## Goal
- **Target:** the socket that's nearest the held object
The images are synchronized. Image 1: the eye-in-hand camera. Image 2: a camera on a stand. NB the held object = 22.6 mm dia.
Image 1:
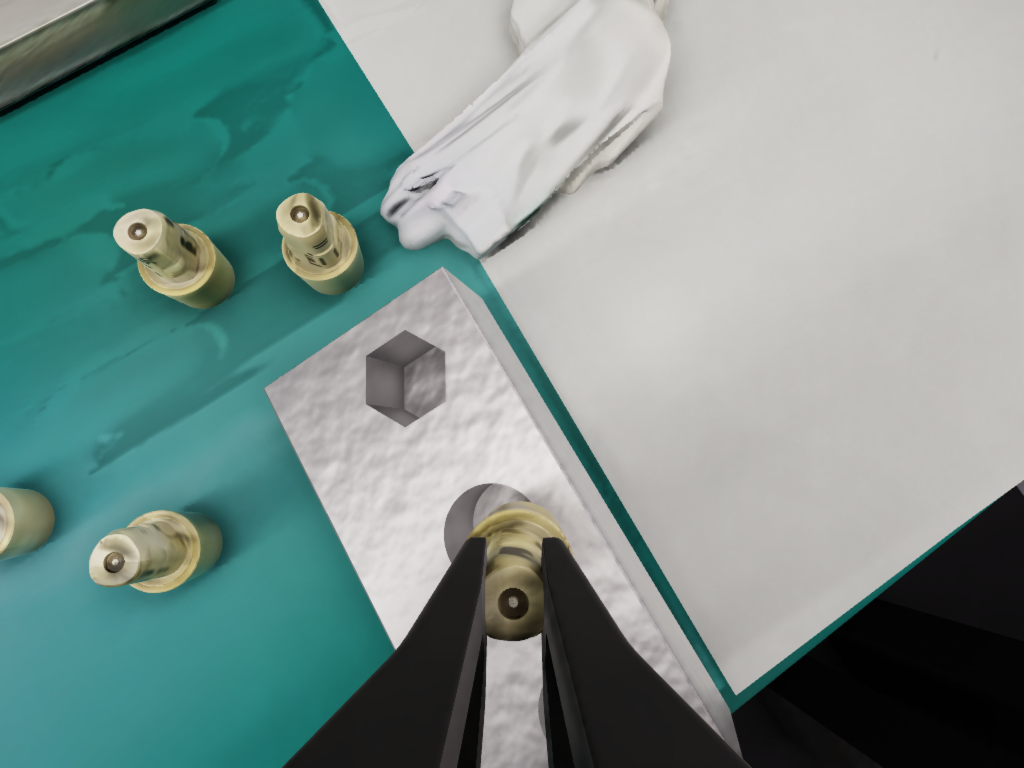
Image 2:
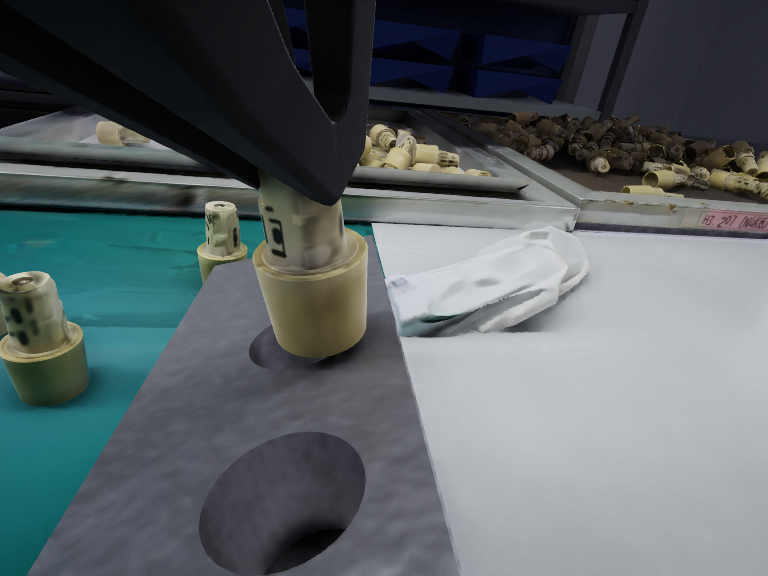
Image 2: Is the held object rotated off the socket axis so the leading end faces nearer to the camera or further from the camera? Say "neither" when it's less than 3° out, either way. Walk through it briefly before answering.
If it were straight, the held object would be seen about 62° from end-on
It's seen about 52° from end-on
Its rear end leans 62 - 52 = 10° nearer to the camera, so its leading end points further from the camera
=> Further
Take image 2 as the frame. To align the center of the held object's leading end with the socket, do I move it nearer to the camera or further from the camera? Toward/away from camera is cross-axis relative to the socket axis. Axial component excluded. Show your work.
Image 2: leading end at [321, 327], socket at [301, 337]
Image 1: leading end at [520, 545], socket at [493, 536]
Let g be the gap along the axis, d the offset away from image 2's camera, and s the offset to the right in image 2
s ≈ 4.8 mm
In image 2 it looks 0.7 mm out along the axis: 0.88 g + 0.48 d - 0.01 s = 0.7
In image 1 it looks 4.8 mm across the axis (down is positive): -0.98 d - 0.18 s = 4.8
Solving: g = 4.0 mm, d = -5.8 mm
=> Further
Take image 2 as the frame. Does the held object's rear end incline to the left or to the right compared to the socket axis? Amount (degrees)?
5° right
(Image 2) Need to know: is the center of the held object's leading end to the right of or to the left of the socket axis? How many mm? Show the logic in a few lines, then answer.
Leading end at [321, 327], socket at [301, 337]
Gap along the axis ≈ 4.1 mm
Pushed straight in, it lands at [325, 343]
Its miss has a component of 21.7 px to the right
Scale that way ≈ 4.49 px/mm
Offset = 21.7 / 4.49 = 4.8 mm
=> 4.8 mm right
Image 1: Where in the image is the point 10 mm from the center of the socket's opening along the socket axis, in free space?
[481, 543]
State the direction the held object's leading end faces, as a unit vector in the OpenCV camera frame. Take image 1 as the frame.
[0.05, 0.03, 1.00]
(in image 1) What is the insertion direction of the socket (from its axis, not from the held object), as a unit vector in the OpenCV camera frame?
[0.23, 0.09, 0.97]
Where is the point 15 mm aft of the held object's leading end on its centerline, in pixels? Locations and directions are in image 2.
[313, 268]
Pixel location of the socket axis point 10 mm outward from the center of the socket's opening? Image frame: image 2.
[290, 299]
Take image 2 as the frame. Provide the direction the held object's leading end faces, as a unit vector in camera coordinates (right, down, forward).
[0.03, 0.84, 0.55]
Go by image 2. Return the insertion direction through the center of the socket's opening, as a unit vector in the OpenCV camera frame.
[0.17, 0.89, 0.43]
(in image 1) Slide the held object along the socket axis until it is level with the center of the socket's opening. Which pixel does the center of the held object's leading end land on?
[524, 542]
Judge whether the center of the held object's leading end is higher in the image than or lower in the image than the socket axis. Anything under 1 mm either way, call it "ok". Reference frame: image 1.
Lower
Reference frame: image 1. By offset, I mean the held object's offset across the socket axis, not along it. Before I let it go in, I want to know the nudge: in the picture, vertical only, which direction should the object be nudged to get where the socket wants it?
Up
